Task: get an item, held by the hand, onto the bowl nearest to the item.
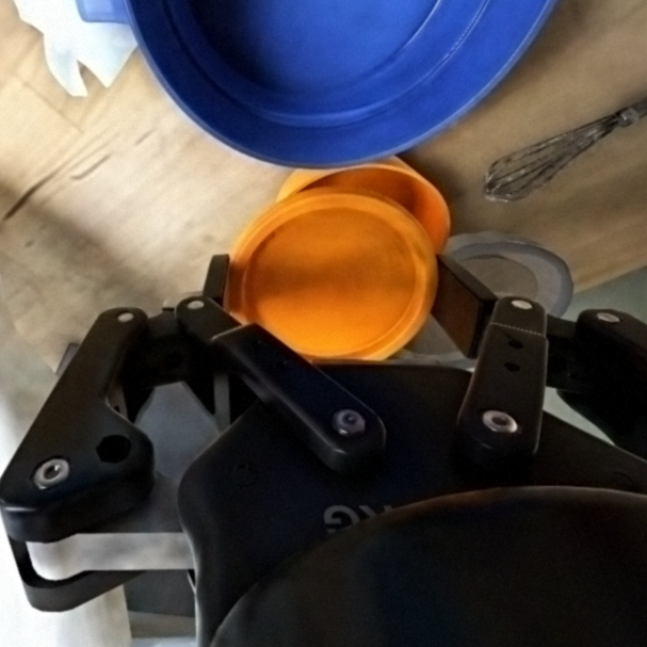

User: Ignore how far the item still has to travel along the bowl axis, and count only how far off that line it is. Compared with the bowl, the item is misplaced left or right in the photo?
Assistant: Left

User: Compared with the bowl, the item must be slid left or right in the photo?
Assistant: Right

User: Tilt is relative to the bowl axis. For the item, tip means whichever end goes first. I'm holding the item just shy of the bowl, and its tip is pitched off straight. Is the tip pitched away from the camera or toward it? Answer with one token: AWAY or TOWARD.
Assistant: AWAY

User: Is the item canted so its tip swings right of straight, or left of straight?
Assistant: Left
